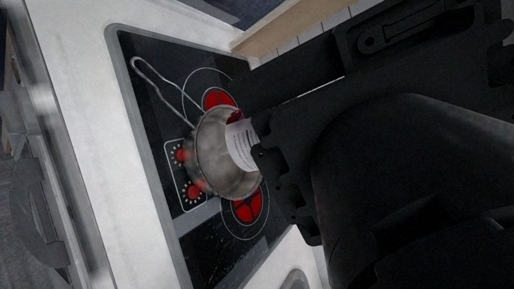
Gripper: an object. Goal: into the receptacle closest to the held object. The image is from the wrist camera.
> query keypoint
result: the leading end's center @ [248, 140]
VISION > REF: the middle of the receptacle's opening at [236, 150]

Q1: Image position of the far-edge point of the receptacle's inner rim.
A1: [261, 143]
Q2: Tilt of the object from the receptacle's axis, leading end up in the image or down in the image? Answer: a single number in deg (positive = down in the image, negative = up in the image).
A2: -1
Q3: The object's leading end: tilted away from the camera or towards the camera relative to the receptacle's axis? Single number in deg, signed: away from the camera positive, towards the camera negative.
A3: -1
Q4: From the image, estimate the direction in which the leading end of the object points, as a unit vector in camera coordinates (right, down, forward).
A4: [-0.79, 0.19, 0.58]
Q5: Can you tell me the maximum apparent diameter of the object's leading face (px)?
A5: 64 px
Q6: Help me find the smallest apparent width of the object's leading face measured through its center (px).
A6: 40 px
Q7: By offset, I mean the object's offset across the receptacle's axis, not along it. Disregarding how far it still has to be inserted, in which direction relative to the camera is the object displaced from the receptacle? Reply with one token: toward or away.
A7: away
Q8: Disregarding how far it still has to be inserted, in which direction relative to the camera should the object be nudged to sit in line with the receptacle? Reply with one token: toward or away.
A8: toward
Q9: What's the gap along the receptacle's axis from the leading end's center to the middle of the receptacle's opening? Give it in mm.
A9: 15.3 mm
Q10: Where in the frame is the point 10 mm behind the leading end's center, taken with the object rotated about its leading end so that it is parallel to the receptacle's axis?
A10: [255, 138]
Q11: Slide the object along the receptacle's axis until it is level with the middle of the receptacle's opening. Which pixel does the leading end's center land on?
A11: [237, 143]
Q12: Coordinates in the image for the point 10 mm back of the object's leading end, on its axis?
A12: [255, 138]
